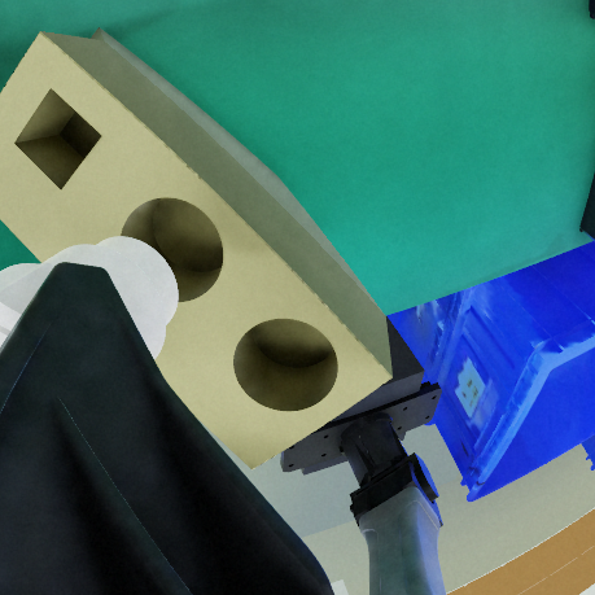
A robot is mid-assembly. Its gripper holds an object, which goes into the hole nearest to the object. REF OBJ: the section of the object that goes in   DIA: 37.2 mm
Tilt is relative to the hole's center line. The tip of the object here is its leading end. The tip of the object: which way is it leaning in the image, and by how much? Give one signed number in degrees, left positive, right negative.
-5°
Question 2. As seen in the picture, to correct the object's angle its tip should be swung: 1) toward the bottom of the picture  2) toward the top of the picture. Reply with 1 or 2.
1
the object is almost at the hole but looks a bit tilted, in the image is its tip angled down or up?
its tip is angled up.
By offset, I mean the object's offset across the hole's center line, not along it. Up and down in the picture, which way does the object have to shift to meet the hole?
Down
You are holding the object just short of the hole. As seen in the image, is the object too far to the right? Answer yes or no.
Yes
